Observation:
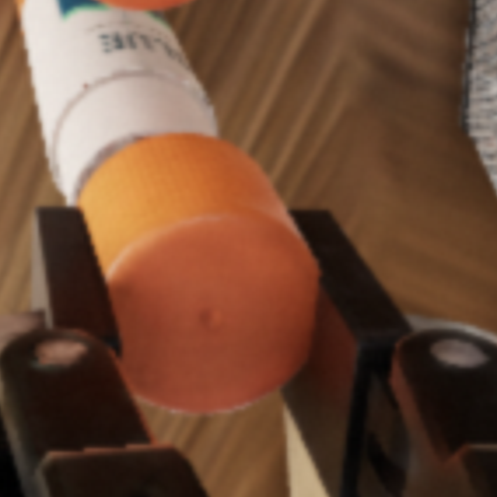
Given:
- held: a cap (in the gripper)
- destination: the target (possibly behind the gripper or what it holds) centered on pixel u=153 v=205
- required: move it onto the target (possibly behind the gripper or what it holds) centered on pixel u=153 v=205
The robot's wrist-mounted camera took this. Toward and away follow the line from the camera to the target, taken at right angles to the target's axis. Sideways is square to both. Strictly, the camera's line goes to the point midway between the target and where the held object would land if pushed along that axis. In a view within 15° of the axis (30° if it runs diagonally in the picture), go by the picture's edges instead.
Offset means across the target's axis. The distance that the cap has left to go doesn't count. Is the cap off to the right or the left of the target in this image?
The right
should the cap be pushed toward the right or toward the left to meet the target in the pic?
toward the left
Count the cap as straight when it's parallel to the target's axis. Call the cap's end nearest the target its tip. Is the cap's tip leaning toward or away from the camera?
It's leaning away from the camera.
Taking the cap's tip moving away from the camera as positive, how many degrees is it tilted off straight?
3°
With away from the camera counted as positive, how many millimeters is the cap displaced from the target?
-2.4 mm
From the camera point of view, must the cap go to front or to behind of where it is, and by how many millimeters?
To behind, 2.4 mm
